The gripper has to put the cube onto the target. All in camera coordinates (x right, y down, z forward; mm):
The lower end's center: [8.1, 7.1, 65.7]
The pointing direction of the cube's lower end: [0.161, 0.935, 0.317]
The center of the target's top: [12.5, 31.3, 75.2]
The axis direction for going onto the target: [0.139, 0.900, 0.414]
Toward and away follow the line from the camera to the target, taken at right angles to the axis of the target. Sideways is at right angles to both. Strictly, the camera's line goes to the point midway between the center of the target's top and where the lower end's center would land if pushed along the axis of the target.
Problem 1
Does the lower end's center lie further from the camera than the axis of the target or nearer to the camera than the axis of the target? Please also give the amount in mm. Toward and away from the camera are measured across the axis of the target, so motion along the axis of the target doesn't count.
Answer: 1.4 mm further
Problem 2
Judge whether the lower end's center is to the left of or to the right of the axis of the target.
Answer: Left
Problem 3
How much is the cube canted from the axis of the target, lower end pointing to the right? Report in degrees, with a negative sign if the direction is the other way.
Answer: 1.7
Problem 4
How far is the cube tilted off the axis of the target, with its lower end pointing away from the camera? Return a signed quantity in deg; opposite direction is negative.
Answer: -5.8
